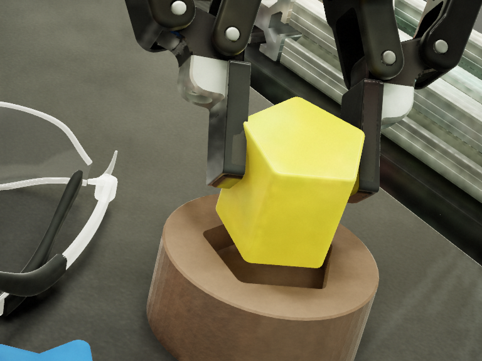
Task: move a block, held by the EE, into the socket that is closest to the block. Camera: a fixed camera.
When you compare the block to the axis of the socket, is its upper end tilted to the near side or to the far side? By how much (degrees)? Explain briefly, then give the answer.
If it were straight, the block would be seen about 59° from end-on
It's seen about 48° from end-on
Its upper end leans 59 - 48 = 11° to the near side, so its lower end points to the far side
So: 11 deg to the near side
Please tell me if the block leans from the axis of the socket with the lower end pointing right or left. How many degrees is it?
3 deg left
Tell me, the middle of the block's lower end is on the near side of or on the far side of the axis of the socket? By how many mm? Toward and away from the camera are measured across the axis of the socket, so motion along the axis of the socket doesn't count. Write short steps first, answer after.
Lower end at (276, 227), socket at (271, 251)
Gap along the axis ≈ 7.8 mm
Pushed straight in, it lands at (270, 247)
Its miss has a component of 3.7 px to the far side
Scale that way ≈ 1.58 px/mm
Offset = 3.7 / 1.58 = 2.3 mm
So: 2.3 mm to the far side
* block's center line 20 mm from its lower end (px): (291, 184)
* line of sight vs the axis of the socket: 58 deg
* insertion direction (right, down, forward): [-0.21, 0.85, 0.49]
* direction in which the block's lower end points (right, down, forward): [-0.23, 0.72, 0.65]
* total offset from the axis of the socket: 2.4 mm
